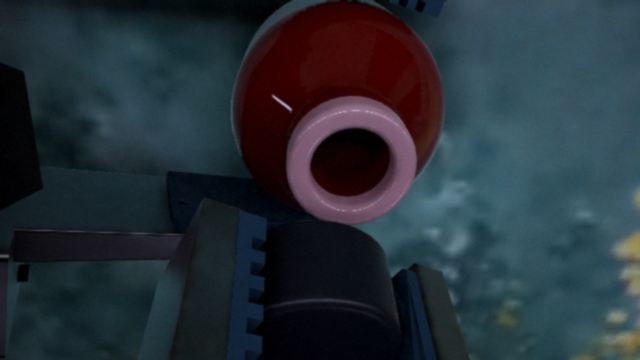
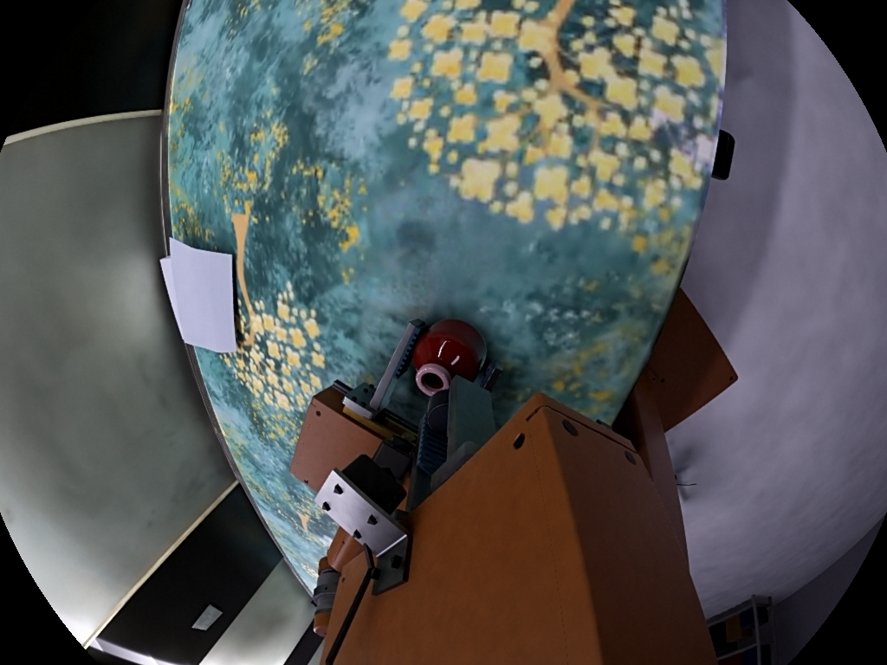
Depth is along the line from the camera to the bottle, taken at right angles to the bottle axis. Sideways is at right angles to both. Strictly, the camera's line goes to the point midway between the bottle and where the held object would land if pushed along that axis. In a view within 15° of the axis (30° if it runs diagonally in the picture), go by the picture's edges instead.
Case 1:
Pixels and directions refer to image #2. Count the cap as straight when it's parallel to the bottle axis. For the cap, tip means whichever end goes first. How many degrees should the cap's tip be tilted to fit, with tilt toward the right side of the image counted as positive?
13°

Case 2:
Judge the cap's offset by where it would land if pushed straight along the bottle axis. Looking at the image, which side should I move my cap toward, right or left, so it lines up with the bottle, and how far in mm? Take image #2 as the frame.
Left, 17 mm

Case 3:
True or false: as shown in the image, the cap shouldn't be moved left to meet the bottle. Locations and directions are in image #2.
False

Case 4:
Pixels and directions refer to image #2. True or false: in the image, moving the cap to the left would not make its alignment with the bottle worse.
True

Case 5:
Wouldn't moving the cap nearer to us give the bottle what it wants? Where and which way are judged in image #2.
Yes

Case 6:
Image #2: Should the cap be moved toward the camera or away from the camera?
toward the camera
